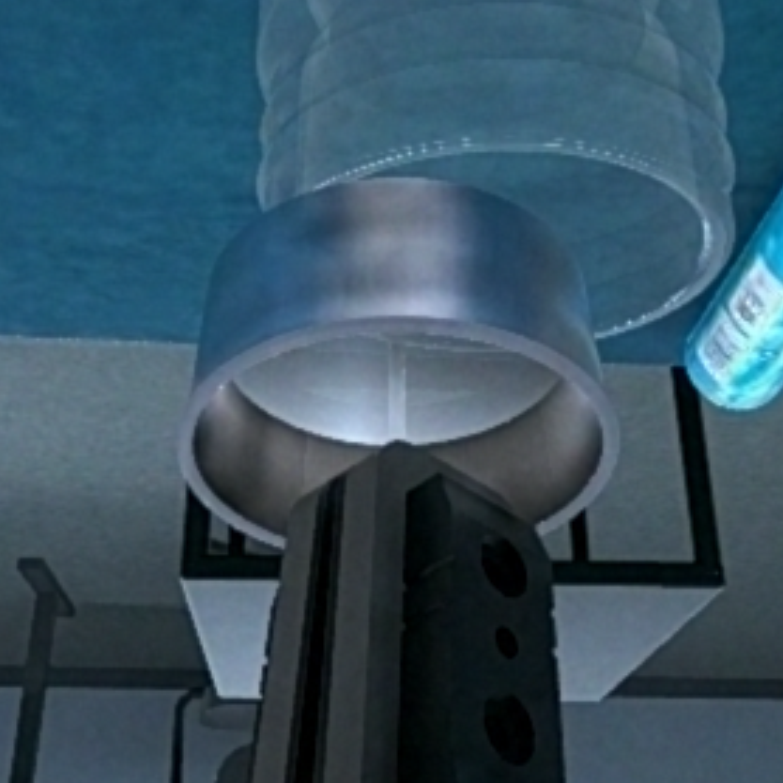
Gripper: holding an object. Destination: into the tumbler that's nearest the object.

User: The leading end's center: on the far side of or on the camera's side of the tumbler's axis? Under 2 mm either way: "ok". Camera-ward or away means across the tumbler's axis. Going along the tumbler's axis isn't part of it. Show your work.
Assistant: Leading end at (395, 307), tumbler at (495, 262)
Gap along the axis ≈ 8.2 mm
Pushed straight in, it lands at (395, 250)
Its miss has a component of 14.0 px towards the camera
Scale that way ≈ 3.52 px/mm
Offset = 14.0 / 3.52 = 4.0 mm
Answer: camera's side
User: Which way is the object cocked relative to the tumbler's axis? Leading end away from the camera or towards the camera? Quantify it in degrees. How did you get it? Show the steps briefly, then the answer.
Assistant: If it were straight, the object would be seen about 65° from end-on
It's seen about 52° from end-on
Its tail end leans 65 - 52 = 13° towards the camera, so its leading end points away from the camera
Answer: 13 degrees away
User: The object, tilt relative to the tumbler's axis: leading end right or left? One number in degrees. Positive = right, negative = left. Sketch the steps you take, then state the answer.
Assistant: Leading end at (395, 307)
10 mm back along its center line: (396, 373)
If it were straight, that would be at (395, 382)
The difference has a component of 1.8 px right
At about 8.24 px/mm, that's 1.8 / 8.24 = 0.2 mm
Its tail end leans asin(0.2 / 10) = 1° that way, so its leading end points left
Answer: -1
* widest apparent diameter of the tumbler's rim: 418 px
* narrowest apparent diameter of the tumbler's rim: 190 px
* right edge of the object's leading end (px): (585, 301)
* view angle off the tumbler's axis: 63 degrees
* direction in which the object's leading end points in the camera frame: [0.00, -0.70, 0.71]
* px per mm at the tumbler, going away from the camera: 3.5
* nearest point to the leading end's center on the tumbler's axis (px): (498, 319)
